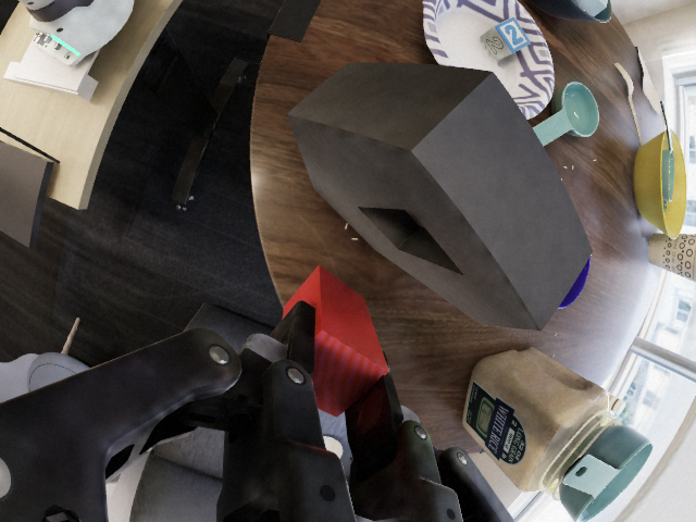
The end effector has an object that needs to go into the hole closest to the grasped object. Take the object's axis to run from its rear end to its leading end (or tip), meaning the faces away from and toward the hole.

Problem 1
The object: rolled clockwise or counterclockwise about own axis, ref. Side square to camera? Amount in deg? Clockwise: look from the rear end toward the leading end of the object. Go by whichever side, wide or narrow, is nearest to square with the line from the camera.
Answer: 23° clockwise
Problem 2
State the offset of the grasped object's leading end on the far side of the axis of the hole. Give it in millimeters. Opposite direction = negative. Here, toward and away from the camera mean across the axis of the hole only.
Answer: -1.6
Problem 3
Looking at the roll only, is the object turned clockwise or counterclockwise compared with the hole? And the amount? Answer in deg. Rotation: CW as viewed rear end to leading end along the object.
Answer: 0°
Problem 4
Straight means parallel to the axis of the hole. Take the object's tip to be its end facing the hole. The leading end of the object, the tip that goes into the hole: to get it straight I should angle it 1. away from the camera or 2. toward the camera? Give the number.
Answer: 1
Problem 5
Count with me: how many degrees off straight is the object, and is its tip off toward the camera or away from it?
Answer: 12 degrees, toward the camera.
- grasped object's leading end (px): (348, 309)
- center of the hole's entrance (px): (402, 234)
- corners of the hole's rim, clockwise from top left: (357, 206), (409, 210), (464, 276), (398, 249)
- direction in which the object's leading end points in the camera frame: [0.64, -0.74, -0.19]
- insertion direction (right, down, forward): [0.69, -0.73, 0.03]
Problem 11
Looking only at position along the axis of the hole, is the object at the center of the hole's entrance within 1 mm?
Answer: no
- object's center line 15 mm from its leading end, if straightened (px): (323, 335)
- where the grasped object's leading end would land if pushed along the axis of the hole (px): (411, 242)
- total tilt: 12°
